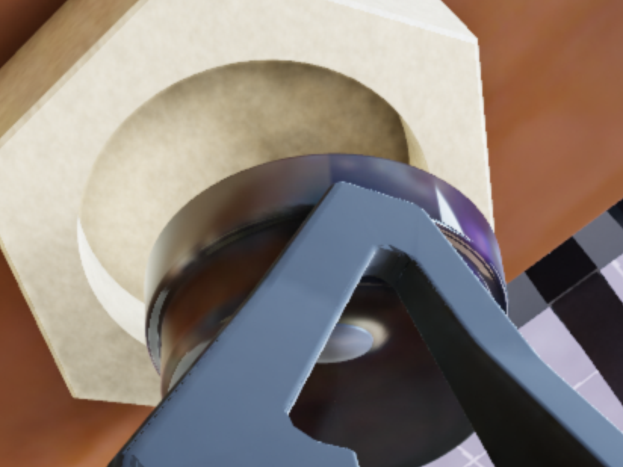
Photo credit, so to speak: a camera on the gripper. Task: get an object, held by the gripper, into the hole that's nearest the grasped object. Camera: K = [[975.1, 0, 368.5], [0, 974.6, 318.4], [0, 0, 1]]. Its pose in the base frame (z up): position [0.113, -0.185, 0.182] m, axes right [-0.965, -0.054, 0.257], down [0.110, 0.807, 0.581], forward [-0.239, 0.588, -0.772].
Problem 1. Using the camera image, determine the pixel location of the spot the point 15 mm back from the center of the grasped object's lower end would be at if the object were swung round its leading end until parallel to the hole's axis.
[346, 343]
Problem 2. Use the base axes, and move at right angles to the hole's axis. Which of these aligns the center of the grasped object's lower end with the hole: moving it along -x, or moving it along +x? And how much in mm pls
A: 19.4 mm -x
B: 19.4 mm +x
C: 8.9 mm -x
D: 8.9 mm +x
D
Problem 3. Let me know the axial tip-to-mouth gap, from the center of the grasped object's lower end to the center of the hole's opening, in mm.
12.6
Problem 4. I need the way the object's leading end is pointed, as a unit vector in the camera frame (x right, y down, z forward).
[-0.10, -0.75, 0.65]
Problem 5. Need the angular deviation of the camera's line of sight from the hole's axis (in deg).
32
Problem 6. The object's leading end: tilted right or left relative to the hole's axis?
right
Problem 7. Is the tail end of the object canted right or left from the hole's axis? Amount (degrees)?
12° left
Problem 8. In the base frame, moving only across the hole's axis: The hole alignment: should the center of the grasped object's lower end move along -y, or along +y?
-y
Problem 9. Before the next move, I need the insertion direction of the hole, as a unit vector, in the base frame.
[0.00, 0.00, -1.00]
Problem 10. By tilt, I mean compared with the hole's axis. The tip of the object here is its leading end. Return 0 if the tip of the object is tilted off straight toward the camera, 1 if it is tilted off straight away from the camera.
0
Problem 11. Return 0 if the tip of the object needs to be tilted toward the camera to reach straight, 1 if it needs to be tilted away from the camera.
1
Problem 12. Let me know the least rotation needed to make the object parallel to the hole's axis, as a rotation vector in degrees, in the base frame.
[12, -8, 0]
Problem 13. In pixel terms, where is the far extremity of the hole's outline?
[311, 357]
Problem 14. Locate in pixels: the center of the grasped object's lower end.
[325, 292]
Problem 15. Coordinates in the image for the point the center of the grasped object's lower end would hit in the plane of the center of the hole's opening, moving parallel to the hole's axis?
[310, 254]
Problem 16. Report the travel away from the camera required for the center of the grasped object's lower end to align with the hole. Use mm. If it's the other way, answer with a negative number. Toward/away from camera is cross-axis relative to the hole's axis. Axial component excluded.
-8.4
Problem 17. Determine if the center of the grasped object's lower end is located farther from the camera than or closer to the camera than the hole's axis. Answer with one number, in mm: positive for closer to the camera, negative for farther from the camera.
-8.4
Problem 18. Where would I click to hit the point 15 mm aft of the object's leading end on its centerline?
[331, 358]
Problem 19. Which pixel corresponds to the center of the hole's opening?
[263, 230]
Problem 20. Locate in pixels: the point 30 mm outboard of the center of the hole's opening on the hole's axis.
[296, 329]
